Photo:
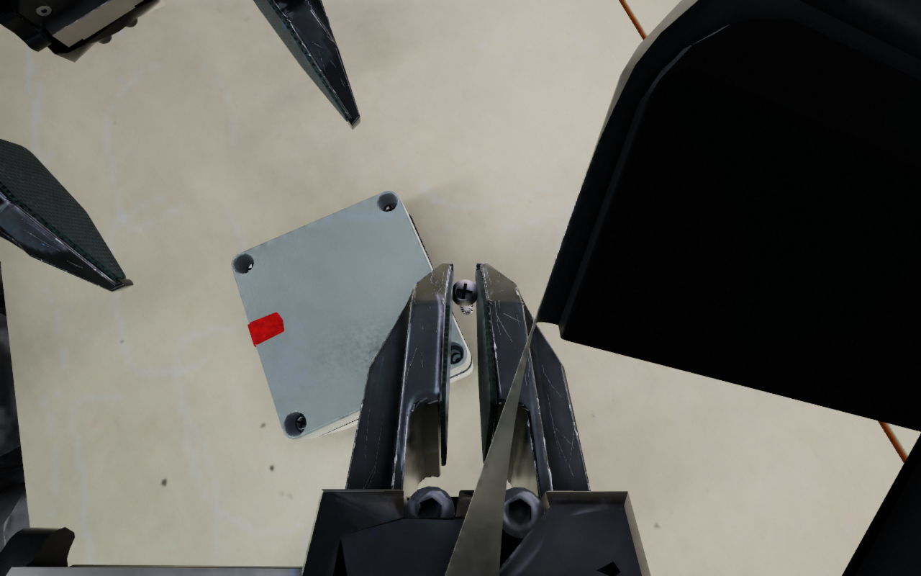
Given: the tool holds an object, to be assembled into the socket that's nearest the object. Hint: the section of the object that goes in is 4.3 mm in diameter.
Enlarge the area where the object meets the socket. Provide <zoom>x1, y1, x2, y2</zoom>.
<zoom>400, 290, 520, 410</zoom>
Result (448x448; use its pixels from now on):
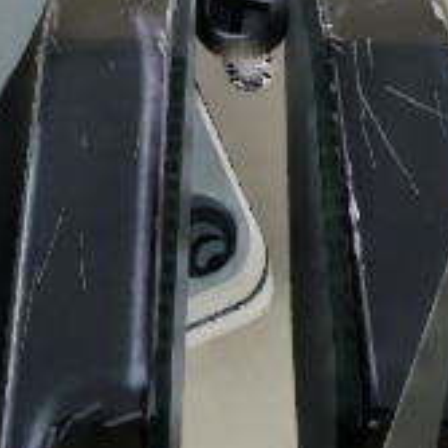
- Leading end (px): (250, 69)

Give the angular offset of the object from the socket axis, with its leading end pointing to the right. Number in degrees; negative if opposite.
-1
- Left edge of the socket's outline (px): (155, 235)
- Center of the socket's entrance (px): (196, 235)
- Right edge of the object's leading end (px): (276, 69)

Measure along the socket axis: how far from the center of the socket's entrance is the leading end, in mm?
Hard to tell from nearly end-on: about 20 to 37 mm. A look from the side would settle it.

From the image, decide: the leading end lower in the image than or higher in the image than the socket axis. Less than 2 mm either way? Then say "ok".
Higher

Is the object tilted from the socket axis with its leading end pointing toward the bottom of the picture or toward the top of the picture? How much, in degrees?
1 degree up
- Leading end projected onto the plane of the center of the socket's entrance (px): (263, 128)
